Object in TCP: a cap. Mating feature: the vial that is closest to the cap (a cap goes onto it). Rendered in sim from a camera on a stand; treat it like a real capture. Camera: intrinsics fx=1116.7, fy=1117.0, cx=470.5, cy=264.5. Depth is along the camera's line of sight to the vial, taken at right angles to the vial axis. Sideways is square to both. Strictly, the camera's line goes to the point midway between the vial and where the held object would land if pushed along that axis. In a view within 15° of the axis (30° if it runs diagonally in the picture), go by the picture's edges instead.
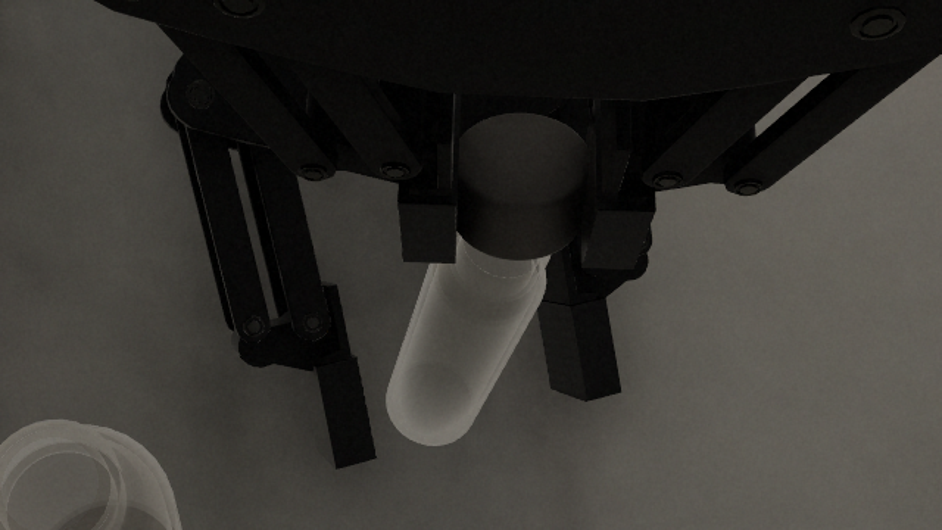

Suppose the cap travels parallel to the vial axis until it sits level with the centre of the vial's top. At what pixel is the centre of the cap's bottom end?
[502, 244]
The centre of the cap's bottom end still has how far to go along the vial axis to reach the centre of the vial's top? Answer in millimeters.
10 mm
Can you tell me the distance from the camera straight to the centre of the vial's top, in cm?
18.2 cm
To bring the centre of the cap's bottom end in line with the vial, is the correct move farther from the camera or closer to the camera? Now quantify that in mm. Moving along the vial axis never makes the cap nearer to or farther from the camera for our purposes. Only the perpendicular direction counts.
farther, 2 mm
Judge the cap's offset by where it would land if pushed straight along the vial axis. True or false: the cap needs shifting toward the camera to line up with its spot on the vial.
False
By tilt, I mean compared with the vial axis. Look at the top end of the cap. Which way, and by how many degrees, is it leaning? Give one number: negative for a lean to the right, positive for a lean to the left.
+14°
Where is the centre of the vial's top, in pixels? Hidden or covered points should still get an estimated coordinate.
[506, 234]
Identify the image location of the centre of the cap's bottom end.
[517, 213]
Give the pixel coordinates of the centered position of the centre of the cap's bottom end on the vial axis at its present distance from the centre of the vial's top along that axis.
[520, 203]
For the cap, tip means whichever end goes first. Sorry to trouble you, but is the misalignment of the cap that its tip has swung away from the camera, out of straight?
No
